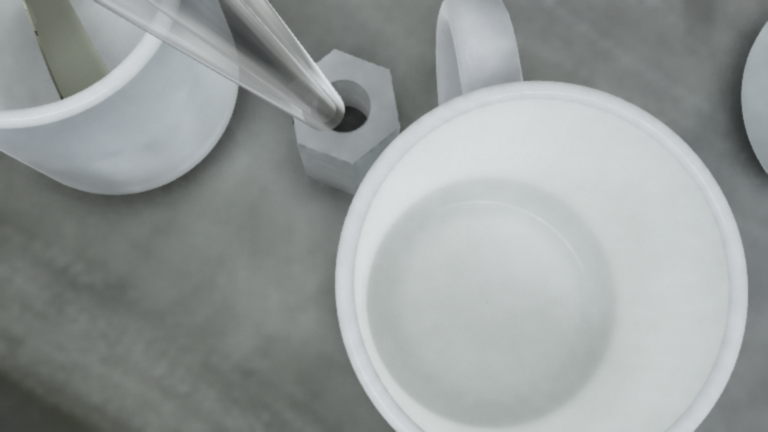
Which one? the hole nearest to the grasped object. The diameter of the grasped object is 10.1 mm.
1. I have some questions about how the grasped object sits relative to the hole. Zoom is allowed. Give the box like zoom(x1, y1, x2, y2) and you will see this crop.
zoom(260, 10, 420, 170)
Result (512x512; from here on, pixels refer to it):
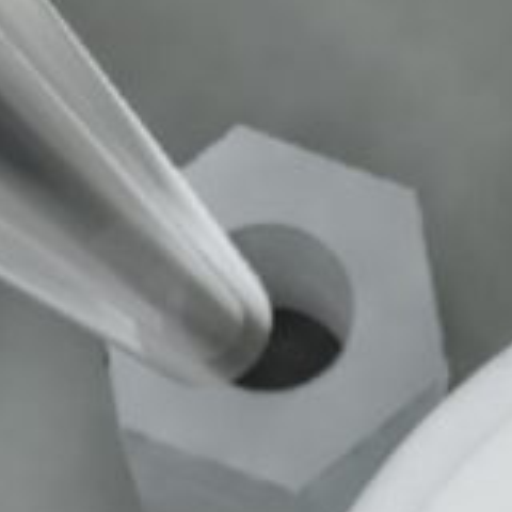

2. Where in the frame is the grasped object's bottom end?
[202, 319]

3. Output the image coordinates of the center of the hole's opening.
[267, 307]

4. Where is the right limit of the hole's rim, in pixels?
[354, 307]

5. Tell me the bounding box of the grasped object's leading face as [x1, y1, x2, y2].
[134, 250, 271, 387]

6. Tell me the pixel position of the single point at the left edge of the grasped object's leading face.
[134, 319]

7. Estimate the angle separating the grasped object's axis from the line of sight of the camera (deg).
6

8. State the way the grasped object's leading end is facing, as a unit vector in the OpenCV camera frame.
[0.02, -0.03, 1.00]

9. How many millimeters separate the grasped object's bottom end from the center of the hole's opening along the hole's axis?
Can't tell exactly from nearly end-on: roughly 0 to 11 mm. A side view would help.

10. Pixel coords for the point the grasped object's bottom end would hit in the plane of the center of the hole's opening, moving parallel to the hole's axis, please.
[203, 322]

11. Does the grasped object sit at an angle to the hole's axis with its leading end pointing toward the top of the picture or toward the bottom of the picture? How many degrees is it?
10° up

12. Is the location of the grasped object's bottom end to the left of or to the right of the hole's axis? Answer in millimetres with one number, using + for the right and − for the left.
-4.8

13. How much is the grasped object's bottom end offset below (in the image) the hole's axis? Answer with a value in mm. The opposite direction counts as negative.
1.2

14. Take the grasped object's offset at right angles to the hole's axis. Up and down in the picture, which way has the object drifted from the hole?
Down

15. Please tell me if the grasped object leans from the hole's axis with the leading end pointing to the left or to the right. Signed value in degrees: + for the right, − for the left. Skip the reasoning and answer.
2

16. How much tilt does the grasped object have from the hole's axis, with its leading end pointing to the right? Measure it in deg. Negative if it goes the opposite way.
2

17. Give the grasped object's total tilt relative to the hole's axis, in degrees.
10
